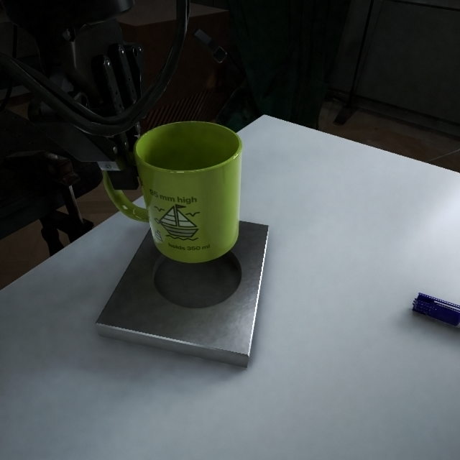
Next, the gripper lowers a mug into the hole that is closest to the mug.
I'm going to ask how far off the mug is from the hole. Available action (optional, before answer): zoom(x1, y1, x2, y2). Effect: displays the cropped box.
zoom(50, 90, 300, 340)
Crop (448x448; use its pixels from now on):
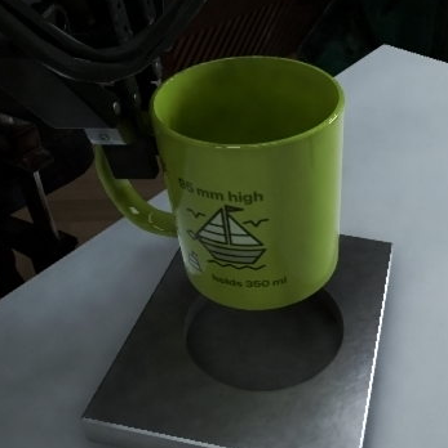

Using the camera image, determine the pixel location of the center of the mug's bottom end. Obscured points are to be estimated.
(262, 254)

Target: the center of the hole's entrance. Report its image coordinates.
(264, 324)

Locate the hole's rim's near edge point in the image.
(265, 391)

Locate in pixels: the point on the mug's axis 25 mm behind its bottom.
(258, 219)

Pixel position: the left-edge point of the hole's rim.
(183, 326)

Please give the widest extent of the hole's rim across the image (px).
160

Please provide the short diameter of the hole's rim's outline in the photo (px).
121

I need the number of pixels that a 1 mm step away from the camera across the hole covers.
1.4

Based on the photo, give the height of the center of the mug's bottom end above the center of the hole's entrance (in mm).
24.4

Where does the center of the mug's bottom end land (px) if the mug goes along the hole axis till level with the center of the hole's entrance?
(262, 285)

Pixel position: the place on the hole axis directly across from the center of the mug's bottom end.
(264, 293)

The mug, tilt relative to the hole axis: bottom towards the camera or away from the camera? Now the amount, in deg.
0°

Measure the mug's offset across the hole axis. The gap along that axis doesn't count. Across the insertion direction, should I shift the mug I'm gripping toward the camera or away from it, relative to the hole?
I should shift it toward the camera.

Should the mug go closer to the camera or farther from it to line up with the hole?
Closer

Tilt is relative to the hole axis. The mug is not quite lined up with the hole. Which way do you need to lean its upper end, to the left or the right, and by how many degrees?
To the right, 3°

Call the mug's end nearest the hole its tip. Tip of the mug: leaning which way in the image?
Right
